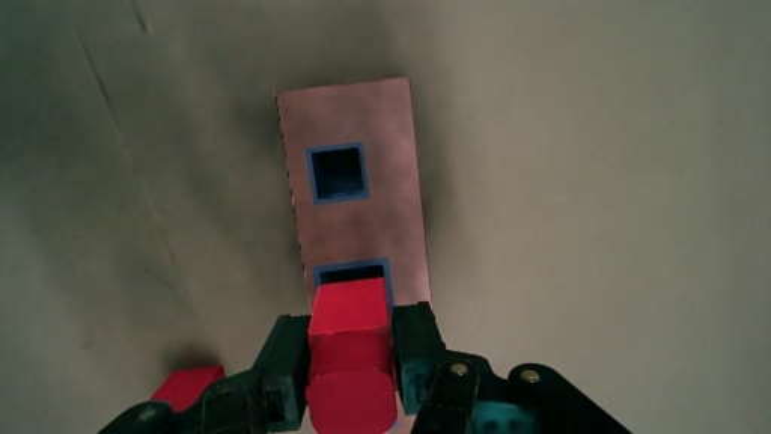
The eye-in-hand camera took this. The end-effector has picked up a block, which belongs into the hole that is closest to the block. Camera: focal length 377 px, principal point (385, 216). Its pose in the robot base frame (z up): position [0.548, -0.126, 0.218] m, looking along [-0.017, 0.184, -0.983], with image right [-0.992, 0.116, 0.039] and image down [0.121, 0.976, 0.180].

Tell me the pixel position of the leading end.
(355, 310)
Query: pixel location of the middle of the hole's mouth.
(355, 298)
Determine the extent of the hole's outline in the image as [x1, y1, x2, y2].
[319, 264, 390, 332]
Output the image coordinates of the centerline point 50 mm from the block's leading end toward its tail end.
(353, 386)
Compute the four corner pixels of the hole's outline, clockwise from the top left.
(319, 272), (382, 264), (390, 324), (328, 332)
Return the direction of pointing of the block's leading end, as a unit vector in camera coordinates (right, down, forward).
[-0.05, -0.31, 0.95]
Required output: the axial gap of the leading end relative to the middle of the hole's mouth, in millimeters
13 mm
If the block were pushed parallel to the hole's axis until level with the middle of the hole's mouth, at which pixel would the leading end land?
(356, 299)
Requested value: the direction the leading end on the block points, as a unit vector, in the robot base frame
[0.00, -0.13, -0.99]
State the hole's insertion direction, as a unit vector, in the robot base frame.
[0.00, 0.00, -1.00]
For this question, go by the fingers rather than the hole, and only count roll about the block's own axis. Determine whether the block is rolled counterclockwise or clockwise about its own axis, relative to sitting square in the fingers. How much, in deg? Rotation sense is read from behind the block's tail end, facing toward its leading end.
counterclockwise, 1.4°
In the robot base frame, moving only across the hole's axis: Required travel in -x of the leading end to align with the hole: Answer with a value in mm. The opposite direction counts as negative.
-1
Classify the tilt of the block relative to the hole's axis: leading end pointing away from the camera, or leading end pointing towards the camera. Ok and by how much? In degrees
towards, 7.5°
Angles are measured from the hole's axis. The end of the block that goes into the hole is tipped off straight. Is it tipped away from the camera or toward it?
toward
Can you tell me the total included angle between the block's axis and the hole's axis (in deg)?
7.6°
